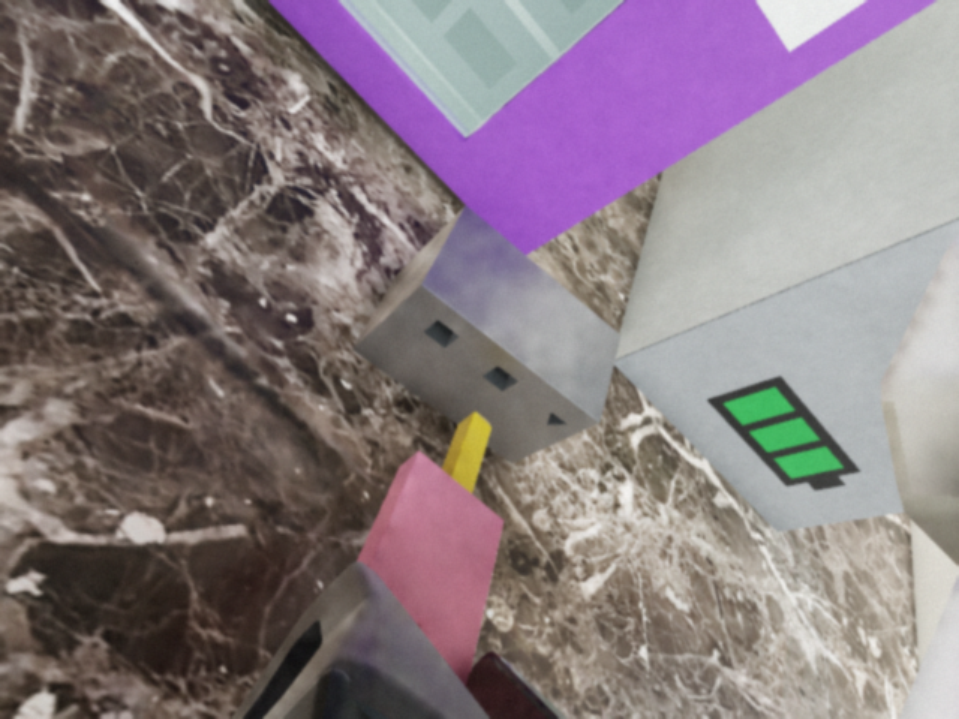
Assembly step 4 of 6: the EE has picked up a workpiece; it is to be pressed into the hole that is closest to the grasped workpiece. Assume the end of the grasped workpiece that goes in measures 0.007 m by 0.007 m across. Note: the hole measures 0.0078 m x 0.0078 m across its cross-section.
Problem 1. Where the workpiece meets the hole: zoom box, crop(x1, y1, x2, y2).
crop(370, 310, 580, 520)
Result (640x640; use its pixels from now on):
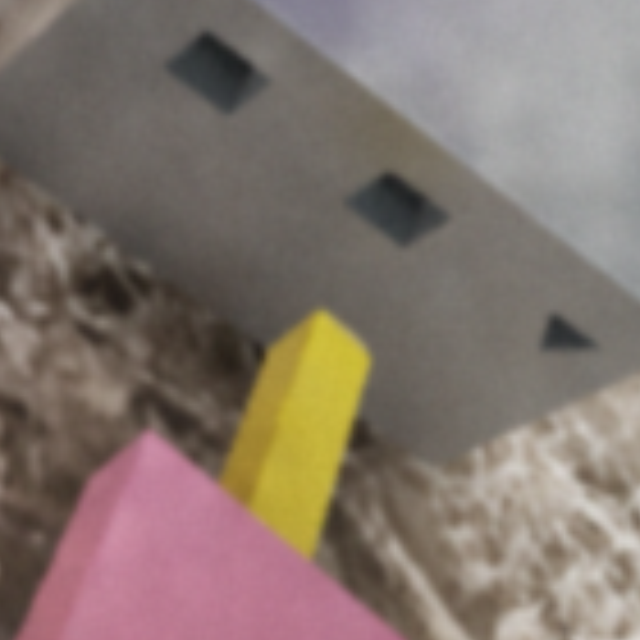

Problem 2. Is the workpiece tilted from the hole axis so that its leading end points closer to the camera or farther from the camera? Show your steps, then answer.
If it were straight, the workpiece would be seen about 56° from end-on
It's seen about 37° from end-on
Its rear end leans 56 - 37 = 19° closer to the camera, so its leading end points farther from the camera
Final answer: Farther

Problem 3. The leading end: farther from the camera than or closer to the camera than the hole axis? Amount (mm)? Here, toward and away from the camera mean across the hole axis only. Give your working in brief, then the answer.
Leading end at (325, 336), hole at (396, 209)
Gap along the axis ≈ 12.9 mm
Pushed straight in, it lands at (365, 234)
Its miss has a component of 34.1 px farther from the camera
Scale that way ≈ 6.42 px/mm
Offset = 34.1 / 6.42 = 5.3 mm
Final answer: Farther, 5.3 mm

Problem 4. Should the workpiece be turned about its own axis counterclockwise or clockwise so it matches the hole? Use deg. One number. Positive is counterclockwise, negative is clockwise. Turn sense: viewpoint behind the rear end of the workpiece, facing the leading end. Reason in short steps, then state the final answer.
Across its leading end, its midline runs from (302, 317) to (347, 356)
Matched to the hole, that would run from (301, 317) to (348, 356)
So it's rolled about 1° clockwise
Final answer: 1

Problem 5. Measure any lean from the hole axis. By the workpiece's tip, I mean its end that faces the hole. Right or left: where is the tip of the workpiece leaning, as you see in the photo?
left

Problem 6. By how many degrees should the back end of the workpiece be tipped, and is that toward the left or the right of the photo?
2°, toward the left.
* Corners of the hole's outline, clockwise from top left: (341, 201), (390, 169), (453, 218), (403, 248)
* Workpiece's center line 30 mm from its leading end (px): (254, 551)
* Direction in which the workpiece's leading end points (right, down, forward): [0.19, -0.50, 0.85]
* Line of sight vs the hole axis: 52°
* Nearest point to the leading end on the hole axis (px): (356, 313)
